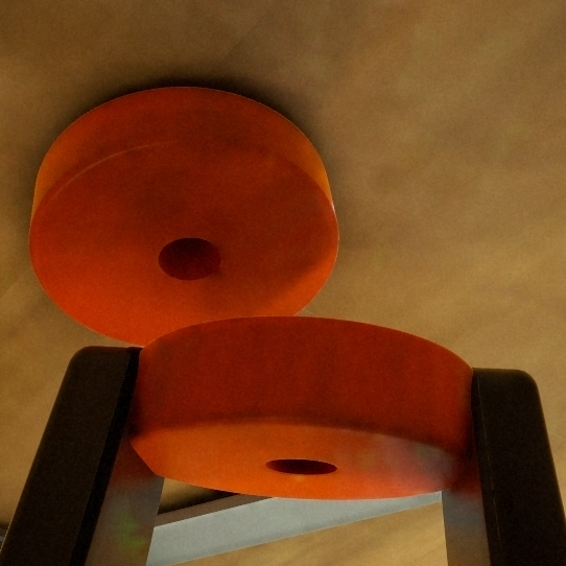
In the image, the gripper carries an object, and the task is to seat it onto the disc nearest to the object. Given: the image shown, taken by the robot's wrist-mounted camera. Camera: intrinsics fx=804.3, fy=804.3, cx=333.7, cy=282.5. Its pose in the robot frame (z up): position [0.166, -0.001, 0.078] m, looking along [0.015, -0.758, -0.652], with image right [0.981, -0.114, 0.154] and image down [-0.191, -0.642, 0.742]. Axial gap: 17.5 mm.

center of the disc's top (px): x=190, y=260
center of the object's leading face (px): x=307, y=374
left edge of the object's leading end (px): x=138, y=364
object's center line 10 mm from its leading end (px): x=301, y=467
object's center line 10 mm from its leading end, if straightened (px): x=320, y=456
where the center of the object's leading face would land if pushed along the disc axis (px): x=288, y=257

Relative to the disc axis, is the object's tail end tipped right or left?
left

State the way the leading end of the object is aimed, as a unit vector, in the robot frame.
[0.22, 0.25, -0.94]

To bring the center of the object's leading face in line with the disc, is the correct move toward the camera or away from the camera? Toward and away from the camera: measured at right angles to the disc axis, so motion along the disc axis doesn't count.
toward

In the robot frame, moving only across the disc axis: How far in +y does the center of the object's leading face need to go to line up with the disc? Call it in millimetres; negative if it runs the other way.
2.8

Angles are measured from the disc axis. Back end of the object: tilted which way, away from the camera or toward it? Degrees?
Away from the camera, 17°

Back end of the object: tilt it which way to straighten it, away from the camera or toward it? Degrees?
Toward the camera, 17°

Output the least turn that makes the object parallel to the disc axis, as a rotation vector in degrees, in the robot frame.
[-15, 13, 0]

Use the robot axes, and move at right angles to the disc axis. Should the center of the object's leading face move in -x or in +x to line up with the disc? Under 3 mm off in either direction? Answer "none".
-x
